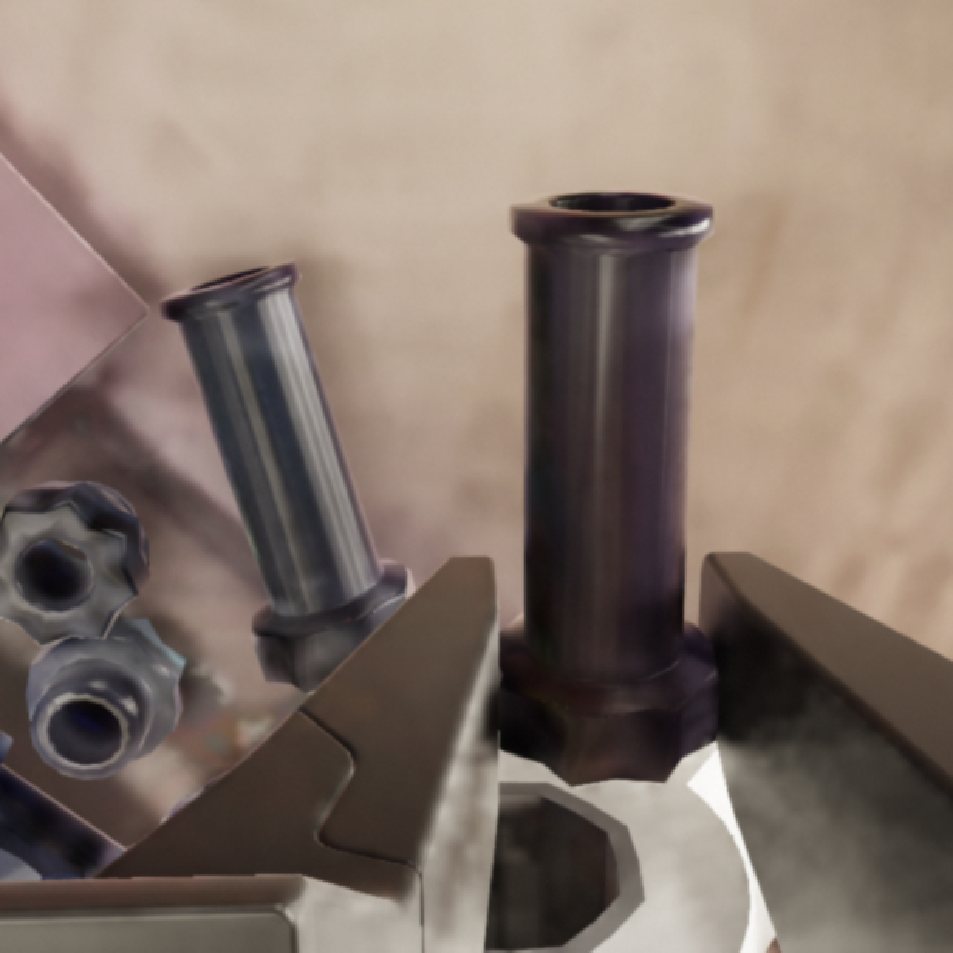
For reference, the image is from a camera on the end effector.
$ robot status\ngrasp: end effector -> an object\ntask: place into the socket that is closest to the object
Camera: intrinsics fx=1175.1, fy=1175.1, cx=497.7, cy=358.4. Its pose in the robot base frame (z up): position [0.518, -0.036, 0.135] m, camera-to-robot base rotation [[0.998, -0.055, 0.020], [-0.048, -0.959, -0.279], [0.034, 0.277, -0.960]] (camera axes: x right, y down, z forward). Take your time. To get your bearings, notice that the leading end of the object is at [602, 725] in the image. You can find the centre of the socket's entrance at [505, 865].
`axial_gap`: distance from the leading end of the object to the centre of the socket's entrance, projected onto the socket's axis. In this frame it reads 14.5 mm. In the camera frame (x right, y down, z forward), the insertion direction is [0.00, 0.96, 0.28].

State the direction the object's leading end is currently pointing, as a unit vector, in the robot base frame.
[-0.04, -1.00, 0.00]
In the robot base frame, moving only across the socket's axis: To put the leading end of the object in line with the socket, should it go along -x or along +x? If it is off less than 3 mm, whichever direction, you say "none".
-x
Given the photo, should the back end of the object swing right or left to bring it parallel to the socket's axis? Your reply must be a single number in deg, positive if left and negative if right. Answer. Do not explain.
-0.8
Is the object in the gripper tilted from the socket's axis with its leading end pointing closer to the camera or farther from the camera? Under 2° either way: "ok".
ok
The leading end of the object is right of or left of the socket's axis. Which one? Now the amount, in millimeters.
Right, 8 mm
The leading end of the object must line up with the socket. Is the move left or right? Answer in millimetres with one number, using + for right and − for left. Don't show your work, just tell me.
-8
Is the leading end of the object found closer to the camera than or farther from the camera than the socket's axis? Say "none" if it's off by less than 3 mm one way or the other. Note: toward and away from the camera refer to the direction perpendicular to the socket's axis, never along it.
none
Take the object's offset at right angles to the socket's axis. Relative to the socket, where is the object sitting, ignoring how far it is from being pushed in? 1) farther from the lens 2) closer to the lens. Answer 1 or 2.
1
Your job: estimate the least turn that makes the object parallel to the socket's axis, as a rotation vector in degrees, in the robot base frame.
[0, 0, -1]
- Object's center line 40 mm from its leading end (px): [609, 278]
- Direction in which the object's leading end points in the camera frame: [0.01, 0.96, 0.28]
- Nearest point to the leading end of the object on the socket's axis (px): [506, 726]
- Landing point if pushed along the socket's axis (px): [597, 864]
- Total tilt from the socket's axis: 0.9°
